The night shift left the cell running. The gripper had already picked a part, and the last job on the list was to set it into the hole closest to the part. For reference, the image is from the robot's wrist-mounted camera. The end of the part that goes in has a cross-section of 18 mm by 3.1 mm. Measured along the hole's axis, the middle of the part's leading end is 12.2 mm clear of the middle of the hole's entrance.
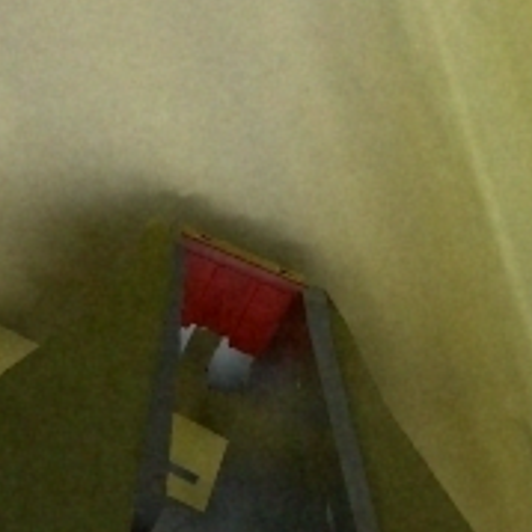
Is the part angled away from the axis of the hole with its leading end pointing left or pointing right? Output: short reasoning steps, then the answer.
Leading end at (186, 378)
10 mm back along its center line: (216, 315)
If it were straight, that would be at (222, 318)
The difference has a component of 6.5 px left
At about 7.27 px/mm, that's 6.5 / 7.27 = 0.9 mm
Its back end leans asin(0.9 / 10) = 5° that way, so its leading end points right
=> Right
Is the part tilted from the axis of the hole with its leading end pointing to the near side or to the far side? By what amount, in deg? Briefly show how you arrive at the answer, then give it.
If it were straight, the part would be seen about 73° from end-on
It's seen about 72° from end-on
Its back end leans 73 - 72 = 1° to the near side, so its leading end points to the far side
=> Far side, 1 degree
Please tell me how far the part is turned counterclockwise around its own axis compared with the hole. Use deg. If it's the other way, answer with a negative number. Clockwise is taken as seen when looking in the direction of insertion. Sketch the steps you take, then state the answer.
Across its leading end, its midline runs from (139, 358) to (232, 397)
Matched to the hole, that would run from (140, 359) to (232, 396)
So it's rolled about 2° clockwise
=> -2
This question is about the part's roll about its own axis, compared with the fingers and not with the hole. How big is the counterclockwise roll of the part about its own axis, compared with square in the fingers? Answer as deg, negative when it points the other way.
-3
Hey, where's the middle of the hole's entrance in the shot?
(142, 453)
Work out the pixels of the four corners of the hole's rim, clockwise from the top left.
(83, 418), (200, 475), (202, 488), (83, 430)
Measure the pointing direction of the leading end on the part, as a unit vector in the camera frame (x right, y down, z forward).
[-0.41, 0.89, 0.22]
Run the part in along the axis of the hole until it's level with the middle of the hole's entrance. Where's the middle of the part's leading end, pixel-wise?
(143, 449)
